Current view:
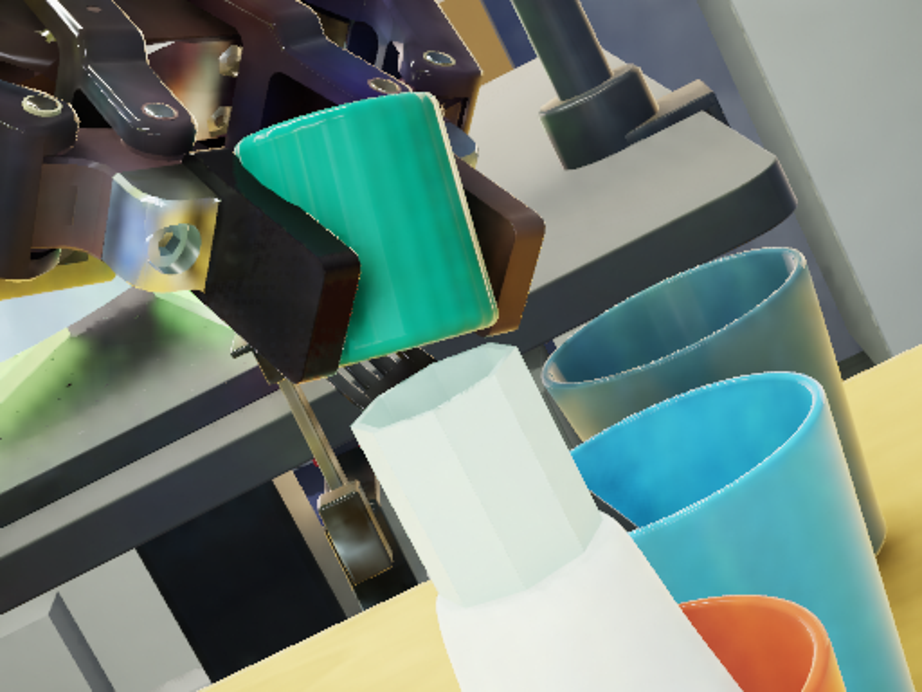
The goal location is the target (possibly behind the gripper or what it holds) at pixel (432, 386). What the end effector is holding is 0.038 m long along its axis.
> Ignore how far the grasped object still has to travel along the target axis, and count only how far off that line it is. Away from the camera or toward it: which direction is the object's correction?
Toward the camera.
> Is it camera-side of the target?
No.
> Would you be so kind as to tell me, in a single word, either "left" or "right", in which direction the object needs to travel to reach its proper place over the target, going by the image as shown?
right
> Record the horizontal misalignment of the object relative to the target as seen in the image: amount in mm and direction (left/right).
3 mm left
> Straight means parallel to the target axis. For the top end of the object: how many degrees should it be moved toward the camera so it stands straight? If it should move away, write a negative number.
+11°
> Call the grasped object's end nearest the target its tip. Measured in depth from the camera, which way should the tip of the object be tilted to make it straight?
Away from the camera
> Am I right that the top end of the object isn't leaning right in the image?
No
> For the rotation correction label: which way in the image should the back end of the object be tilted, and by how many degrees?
Left, 12°
